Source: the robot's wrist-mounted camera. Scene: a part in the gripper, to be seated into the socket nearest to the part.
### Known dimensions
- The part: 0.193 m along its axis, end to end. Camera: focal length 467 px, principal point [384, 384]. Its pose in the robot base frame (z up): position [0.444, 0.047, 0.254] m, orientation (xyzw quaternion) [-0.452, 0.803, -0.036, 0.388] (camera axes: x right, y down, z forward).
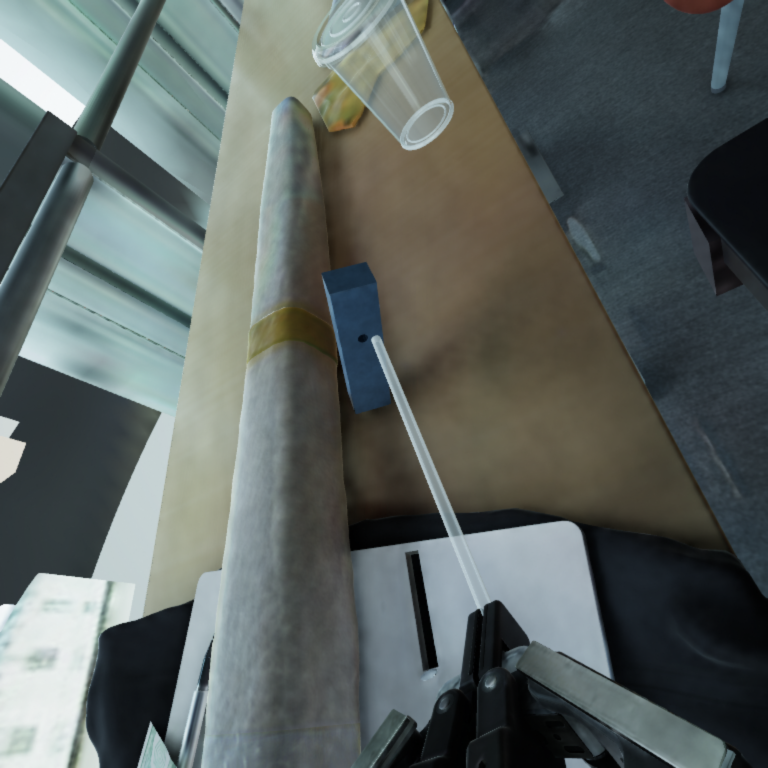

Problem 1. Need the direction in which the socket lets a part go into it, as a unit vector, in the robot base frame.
[1.00, 0.00, 0.00]

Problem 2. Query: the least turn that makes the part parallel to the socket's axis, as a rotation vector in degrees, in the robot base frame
[0, 0, 1]

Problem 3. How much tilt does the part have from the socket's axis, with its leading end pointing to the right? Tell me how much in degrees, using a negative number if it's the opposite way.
+1

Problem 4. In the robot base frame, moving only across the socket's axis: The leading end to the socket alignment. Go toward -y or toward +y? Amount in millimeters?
8 mm +y

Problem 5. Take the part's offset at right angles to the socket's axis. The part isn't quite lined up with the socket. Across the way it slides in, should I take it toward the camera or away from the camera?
away

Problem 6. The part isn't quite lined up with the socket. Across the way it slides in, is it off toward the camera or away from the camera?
toward

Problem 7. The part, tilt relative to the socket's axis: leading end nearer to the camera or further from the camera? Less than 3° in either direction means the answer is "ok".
ok

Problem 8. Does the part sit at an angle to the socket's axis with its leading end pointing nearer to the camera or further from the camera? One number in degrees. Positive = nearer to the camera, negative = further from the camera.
+1
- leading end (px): [376, 339]
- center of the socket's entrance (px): [362, 338]
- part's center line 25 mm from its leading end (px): [387, 367]
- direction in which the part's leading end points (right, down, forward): [-0.28, -0.71, 0.65]
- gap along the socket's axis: 9 mm
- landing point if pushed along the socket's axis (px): [372, 329]
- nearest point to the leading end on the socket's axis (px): [366, 347]
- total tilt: 1°
